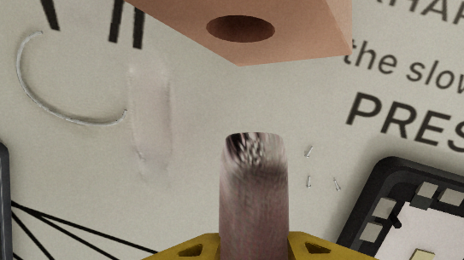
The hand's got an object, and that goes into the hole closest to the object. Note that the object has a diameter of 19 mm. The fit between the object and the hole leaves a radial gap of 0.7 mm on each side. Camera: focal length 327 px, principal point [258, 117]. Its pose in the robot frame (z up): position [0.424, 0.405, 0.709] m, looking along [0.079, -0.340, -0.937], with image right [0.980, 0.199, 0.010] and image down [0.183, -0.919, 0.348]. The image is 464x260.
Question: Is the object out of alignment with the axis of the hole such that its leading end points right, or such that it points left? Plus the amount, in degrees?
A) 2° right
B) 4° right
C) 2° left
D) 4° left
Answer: C
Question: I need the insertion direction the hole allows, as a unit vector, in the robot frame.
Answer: [-0.15, 0.87, -0.47]
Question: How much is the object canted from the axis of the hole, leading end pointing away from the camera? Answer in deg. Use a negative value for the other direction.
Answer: 3
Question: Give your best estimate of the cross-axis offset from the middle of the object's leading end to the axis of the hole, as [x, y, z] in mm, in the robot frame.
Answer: [-4.7, -1.0, -0.4]
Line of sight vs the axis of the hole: 68°
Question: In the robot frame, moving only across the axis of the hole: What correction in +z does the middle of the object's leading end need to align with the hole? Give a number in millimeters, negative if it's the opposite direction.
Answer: -0.4
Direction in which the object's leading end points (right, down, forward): [0.00, -0.98, 0.17]
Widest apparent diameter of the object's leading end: 55 px
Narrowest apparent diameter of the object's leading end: 7 px
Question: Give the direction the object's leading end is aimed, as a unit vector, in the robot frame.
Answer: [-0.17, 0.85, -0.51]
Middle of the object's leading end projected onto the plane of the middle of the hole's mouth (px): [256, 30]
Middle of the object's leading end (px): [253, 132]
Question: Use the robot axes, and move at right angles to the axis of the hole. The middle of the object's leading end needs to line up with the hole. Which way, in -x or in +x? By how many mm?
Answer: -x, 4.7 mm
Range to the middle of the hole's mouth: 10.1 cm
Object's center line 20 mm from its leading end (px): [254, 204]
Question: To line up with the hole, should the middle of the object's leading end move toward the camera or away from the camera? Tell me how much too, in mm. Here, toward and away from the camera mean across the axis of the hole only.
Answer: Away, 0.6 mm
